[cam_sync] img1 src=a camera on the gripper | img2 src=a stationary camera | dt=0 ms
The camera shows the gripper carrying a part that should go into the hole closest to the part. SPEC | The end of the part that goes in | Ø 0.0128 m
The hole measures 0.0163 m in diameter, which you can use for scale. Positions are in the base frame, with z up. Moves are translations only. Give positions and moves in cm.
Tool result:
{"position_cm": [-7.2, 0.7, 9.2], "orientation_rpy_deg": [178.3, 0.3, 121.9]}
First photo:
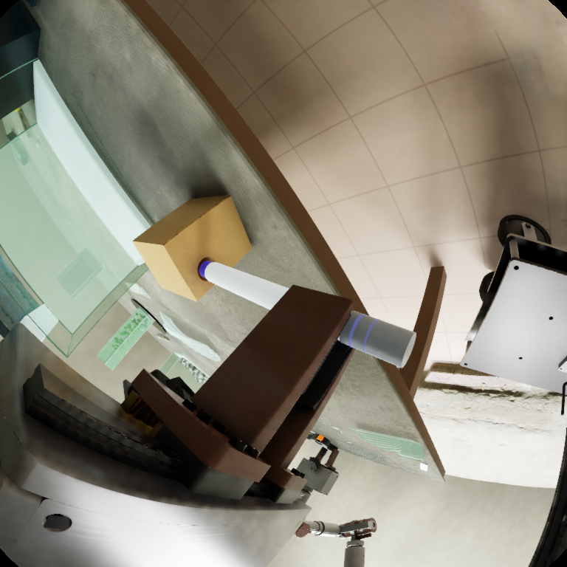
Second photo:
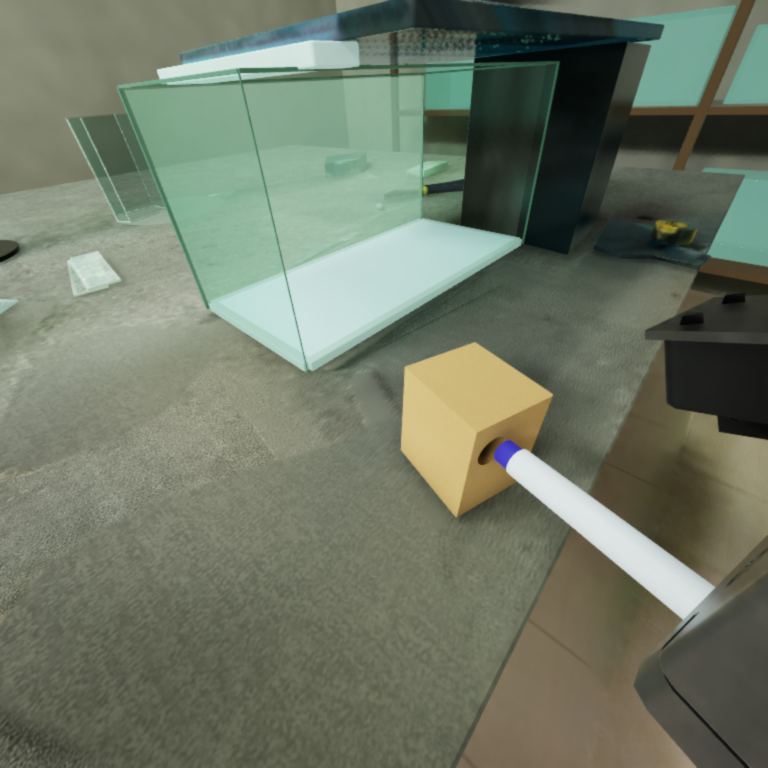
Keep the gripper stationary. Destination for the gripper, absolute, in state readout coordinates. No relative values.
[-7.2, 0.7, 9.2]
